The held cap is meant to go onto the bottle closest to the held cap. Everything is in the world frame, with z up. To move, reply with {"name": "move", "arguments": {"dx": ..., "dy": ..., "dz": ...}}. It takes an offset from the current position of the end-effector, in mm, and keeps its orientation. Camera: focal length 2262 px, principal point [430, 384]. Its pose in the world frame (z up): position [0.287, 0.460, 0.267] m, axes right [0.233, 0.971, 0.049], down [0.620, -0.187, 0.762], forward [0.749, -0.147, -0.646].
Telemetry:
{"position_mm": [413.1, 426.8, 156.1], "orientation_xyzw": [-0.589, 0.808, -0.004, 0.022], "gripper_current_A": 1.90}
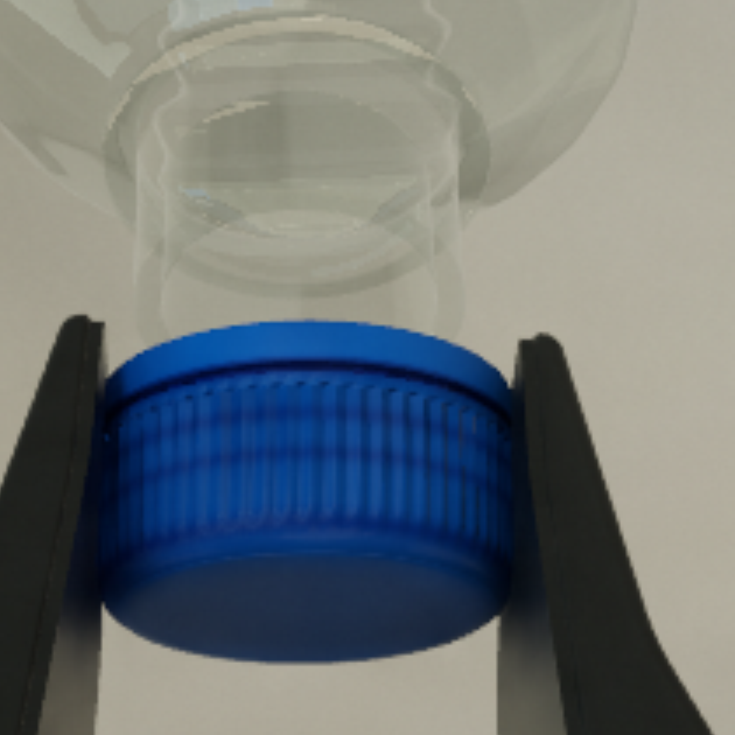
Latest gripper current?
1.90 A
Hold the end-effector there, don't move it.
{"name": "move", "arguments": {"dx": 0.0, "dy": 0.0, "dz": 0.0}}
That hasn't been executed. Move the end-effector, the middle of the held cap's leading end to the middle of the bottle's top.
{"name": "move", "arguments": {"dx": -0.2, "dy": -0.4, "dz": -9.9}}
